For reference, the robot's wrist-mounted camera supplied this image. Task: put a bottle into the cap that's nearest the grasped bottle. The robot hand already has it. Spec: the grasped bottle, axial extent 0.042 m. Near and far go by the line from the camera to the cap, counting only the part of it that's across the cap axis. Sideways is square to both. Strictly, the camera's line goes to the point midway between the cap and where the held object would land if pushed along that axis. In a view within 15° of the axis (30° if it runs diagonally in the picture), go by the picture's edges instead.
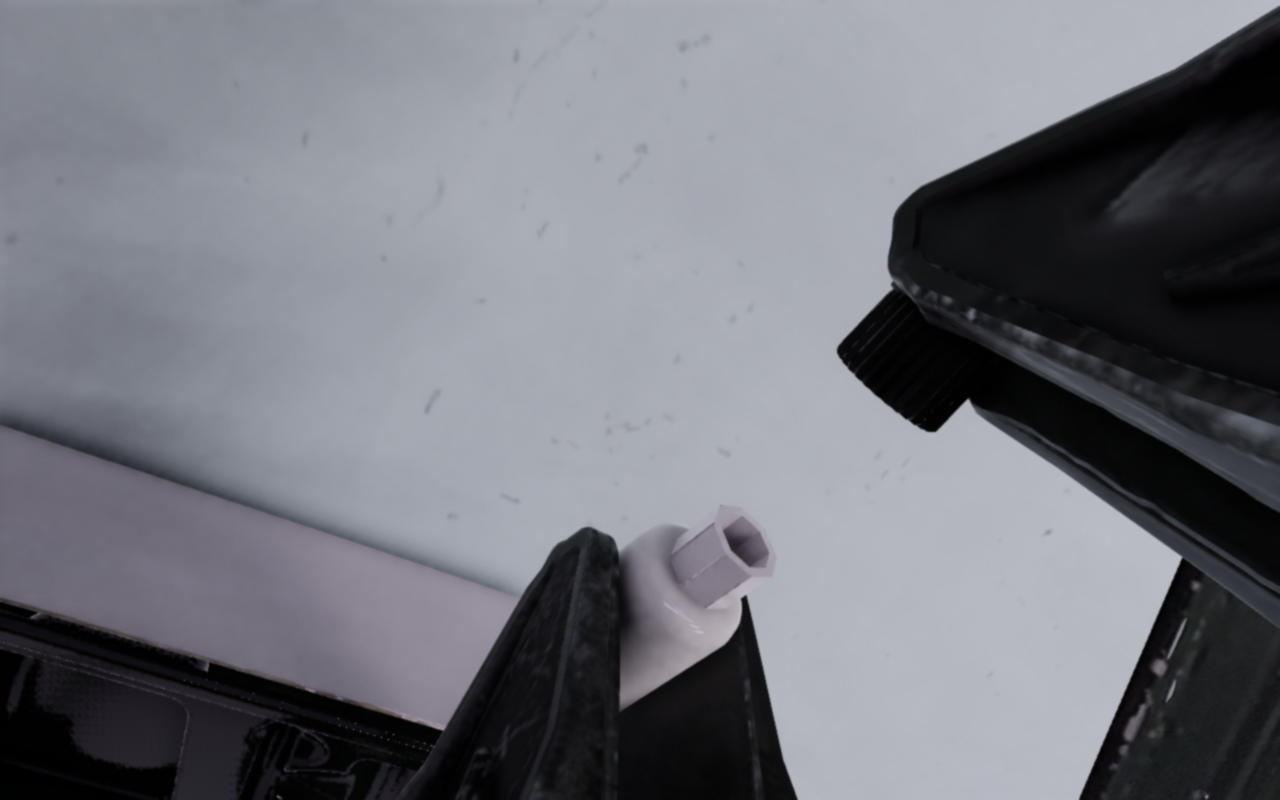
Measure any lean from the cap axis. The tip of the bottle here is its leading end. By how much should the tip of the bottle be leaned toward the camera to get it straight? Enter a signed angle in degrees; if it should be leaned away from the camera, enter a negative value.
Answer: -10°
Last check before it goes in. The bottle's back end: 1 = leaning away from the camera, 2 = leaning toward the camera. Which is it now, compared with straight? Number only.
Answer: 1
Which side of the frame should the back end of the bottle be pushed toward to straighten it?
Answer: Right
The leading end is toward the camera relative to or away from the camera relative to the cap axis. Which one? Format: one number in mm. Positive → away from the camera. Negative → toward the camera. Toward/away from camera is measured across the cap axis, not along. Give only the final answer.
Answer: -0.3
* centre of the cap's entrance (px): [883, 390]
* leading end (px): [745, 540]
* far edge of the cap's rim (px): [888, 385]
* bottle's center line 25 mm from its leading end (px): [635, 621]
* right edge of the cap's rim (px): [926, 426]
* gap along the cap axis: 27.7 mm
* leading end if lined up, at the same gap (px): [743, 537]
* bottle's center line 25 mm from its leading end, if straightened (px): [639, 651]
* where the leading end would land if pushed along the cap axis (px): [886, 393]
